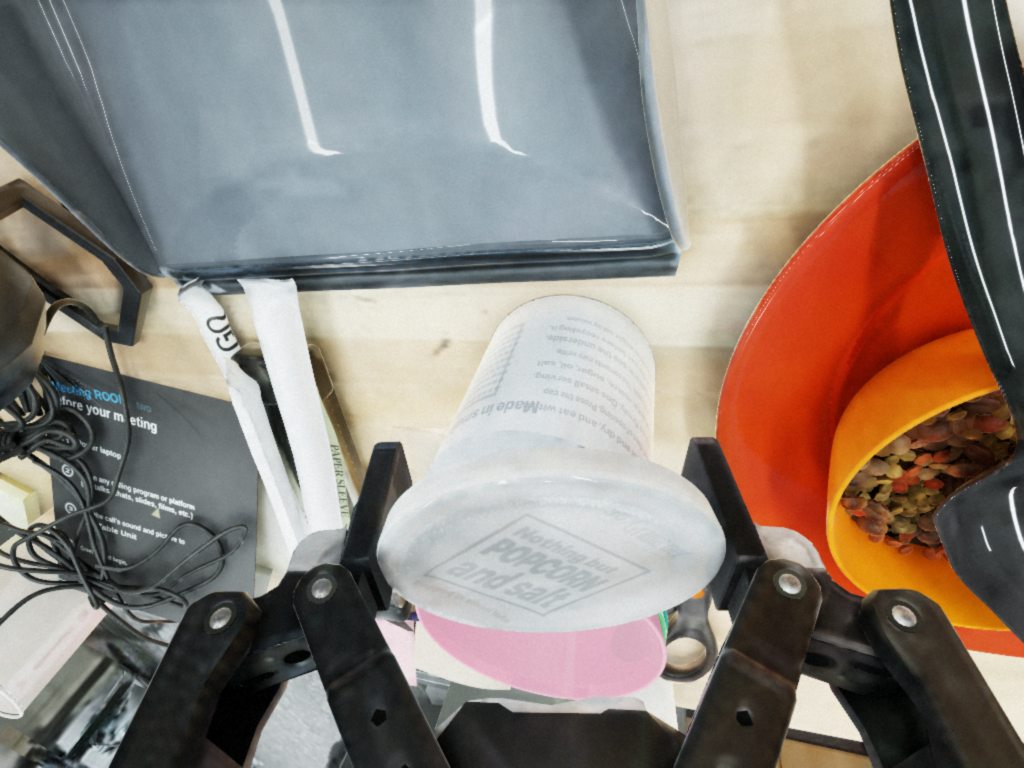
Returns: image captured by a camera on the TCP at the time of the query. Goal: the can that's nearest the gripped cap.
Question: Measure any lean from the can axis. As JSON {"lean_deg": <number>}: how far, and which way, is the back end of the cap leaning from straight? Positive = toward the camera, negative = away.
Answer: {"lean_deg": -9}
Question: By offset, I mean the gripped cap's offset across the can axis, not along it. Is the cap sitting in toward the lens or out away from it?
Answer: in
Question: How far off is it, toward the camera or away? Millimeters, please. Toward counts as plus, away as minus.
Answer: +32.4 mm
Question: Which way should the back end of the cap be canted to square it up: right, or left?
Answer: It should be canted left.
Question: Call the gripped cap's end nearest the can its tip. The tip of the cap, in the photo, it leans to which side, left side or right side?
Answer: left
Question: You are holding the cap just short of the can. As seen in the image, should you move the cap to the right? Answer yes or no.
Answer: No
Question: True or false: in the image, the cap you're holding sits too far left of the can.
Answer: False
